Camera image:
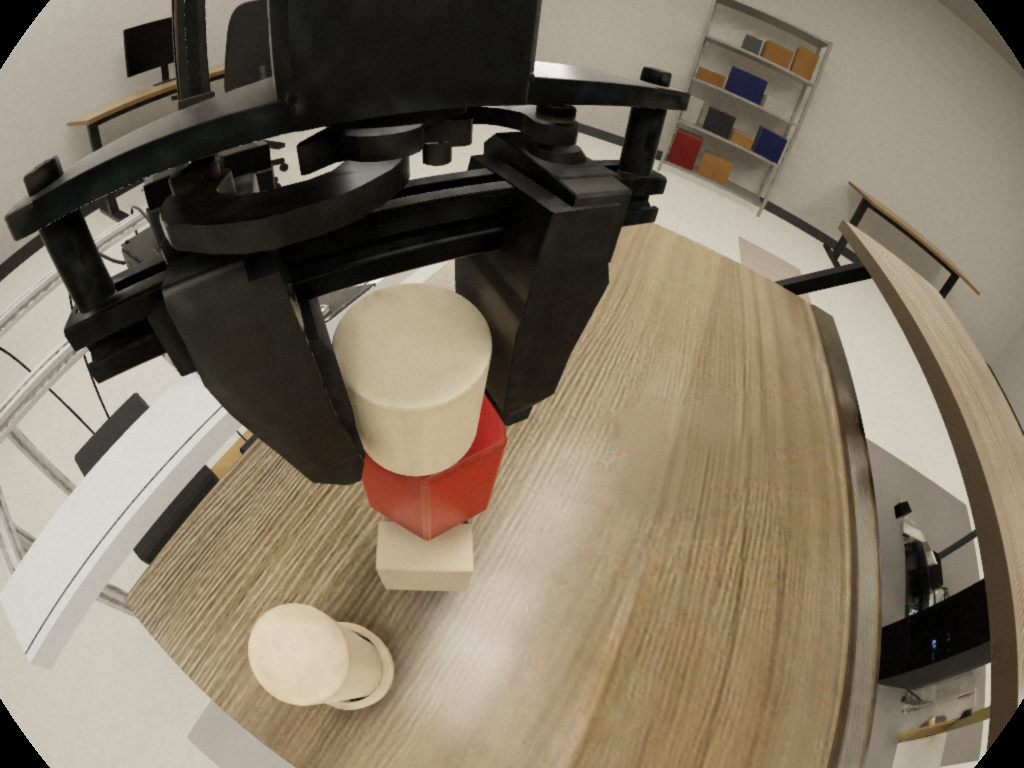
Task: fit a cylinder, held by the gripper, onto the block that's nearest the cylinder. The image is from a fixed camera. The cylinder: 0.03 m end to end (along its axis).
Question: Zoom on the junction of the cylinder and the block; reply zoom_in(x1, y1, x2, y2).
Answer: zoom_in(200, 220, 600, 620)
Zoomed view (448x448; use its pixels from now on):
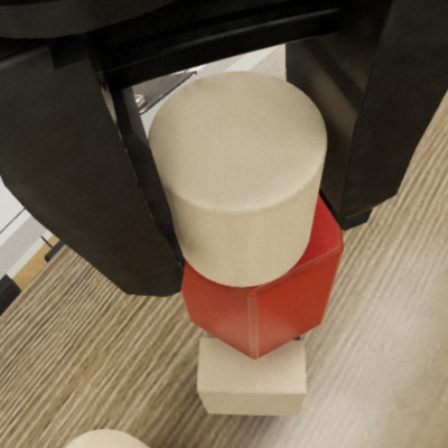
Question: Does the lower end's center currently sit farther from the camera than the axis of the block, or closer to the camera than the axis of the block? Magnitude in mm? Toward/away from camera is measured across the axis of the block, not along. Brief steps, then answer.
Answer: Lower end at [242, 223], block at [255, 205]
Gap along the axis ≈ 2.9 mm
Pushed straight on, it lands at [243, 231]
Its miss has a component of 26.4 px closer to the camera
Scale that way ≈ 3.69 px/mm
Offset = 26.4 / 3.69 = 7.2 mm
=> Closer, 7.2 mm
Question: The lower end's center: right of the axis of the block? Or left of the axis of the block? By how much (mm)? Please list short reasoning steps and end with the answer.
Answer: Lower end at [242, 223], block at [255, 205]
Gap along the axis ≈ 2.9 mm
Pushed straight on, it lands at [243, 231]
Its miss has a component of 12.4 px left
Scale that way ≈ 4.56 px/mm
Offset = 12.4 / 4.56 = 2.7 mm
=> Left, 2.7 mm
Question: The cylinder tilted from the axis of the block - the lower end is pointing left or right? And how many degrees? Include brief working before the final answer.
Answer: Lower end at [242, 223]
20 mm back along its center line: [238, 168]
If it were straight, that would be at [241, 156]
The difference has a component of 2.5 px left
At about 5.72 px/mm, that's 2.5 / 5.72 = 0.4 mm
Its rear end leans asin(0.4 / 20) = 1° that way, so its lower end points right
=> Right, 1 degree
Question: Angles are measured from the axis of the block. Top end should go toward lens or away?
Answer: away
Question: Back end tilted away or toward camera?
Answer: toward
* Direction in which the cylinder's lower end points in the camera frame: [-0.16, 0.55, 0.82]
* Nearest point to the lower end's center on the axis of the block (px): [255, 197]
